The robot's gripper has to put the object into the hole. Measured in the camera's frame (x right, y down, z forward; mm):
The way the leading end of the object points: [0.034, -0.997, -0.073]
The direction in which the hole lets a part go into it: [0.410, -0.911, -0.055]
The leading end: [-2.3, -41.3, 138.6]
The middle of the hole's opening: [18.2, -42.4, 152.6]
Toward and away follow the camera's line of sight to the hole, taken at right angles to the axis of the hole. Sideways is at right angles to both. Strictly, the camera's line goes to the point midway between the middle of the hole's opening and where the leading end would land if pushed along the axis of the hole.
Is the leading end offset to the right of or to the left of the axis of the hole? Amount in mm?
19.2 mm left

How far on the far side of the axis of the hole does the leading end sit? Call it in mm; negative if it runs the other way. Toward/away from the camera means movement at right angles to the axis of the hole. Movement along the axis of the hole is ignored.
-13.2

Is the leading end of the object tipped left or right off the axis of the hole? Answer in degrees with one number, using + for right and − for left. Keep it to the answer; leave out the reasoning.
-22.3
